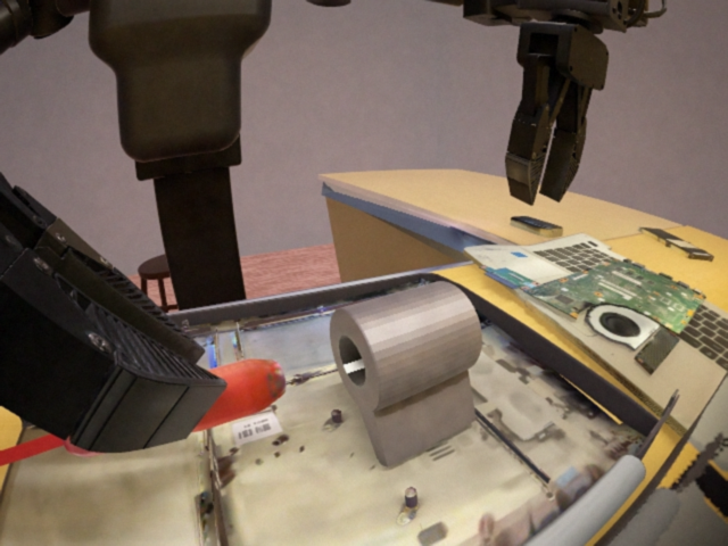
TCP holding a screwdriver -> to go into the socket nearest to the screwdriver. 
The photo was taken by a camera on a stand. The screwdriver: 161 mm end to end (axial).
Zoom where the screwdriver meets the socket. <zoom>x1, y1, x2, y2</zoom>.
<zoom>150, 230, 380, 460</zoom>
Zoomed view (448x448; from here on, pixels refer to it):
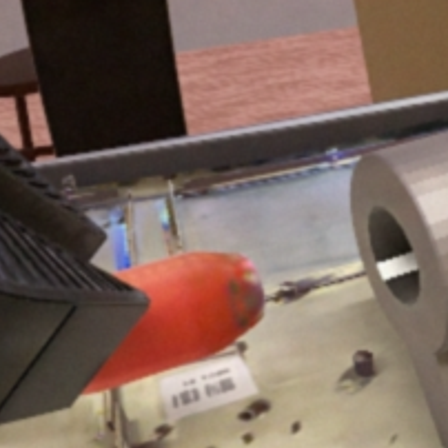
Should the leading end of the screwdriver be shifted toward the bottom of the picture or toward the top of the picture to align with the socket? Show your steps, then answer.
Leading end at (254, 281), socket at (392, 256)
Gap along the axis ≈ 30.6 mm
Pushed straight in, it lands at (388, 241)
Its miss has a component of 16.3 px toward the top of the picture
Scale that way ≈ 4.55 px/mm
Offset = 16.3 / 4.55 = 3.6 mm
Answer: down
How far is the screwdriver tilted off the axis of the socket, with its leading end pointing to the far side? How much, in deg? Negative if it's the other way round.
11
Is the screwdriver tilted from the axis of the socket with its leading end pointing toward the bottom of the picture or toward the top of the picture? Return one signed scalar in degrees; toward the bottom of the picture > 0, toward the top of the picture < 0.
-4
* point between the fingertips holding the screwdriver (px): (81, 313)
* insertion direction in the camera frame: [0.88, -0.20, 0.44]
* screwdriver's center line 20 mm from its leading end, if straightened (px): (160, 307)
